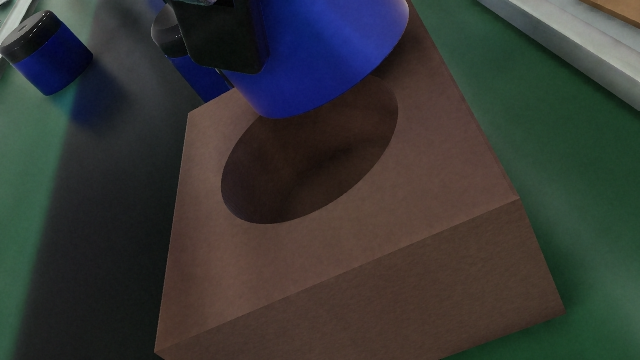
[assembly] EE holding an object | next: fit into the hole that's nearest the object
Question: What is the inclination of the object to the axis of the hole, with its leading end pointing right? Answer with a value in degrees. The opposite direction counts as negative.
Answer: 2

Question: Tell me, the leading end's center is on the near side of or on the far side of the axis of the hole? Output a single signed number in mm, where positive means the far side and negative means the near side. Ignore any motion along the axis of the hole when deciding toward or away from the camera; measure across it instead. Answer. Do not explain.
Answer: 25

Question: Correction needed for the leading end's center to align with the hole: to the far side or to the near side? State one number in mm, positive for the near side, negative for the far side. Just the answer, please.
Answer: 25

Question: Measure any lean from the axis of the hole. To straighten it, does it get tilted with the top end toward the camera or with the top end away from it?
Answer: Top toward

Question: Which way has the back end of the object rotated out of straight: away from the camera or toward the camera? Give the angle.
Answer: Away from the camera, 4°

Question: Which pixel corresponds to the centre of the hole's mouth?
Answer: (304, 141)

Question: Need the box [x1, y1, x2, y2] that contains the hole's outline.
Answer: [221, 73, 397, 223]

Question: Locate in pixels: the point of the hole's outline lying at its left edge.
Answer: (222, 196)

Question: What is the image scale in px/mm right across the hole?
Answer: 3.3

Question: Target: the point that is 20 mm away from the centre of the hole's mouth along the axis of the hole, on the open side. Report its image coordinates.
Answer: (268, 93)

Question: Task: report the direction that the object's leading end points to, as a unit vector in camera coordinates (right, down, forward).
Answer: [0.52, 0.64, 0.56]

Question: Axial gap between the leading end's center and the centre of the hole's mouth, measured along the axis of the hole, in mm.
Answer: 7 mm

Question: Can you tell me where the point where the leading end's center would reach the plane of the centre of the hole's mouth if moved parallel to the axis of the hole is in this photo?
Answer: (336, 70)

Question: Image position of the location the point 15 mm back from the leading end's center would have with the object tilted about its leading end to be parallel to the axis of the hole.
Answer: (303, 16)
